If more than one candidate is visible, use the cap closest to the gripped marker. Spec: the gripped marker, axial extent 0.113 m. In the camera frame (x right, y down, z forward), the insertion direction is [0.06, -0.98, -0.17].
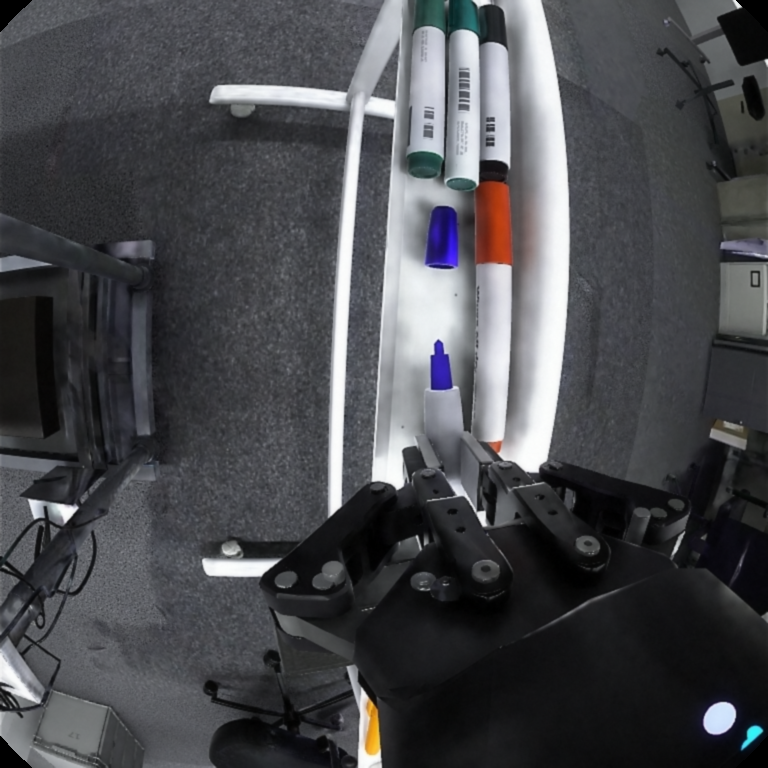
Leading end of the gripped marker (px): (438, 338)
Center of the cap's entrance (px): (441, 266)
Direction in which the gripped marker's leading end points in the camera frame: [-0.09, -0.99, -0.14]
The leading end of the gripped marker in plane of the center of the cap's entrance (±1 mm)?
No
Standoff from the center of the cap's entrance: 33.3 mm
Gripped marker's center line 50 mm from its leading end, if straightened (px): (428, 447)
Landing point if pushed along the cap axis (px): (442, 264)
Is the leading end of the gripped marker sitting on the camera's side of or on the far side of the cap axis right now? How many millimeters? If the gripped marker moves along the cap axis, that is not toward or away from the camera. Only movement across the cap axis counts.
Unclear from this view: probably between 11.0 mm to the camera's side and 1.0 mm to the far side. A closer look or another angle would help.
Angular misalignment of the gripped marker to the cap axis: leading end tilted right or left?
Left
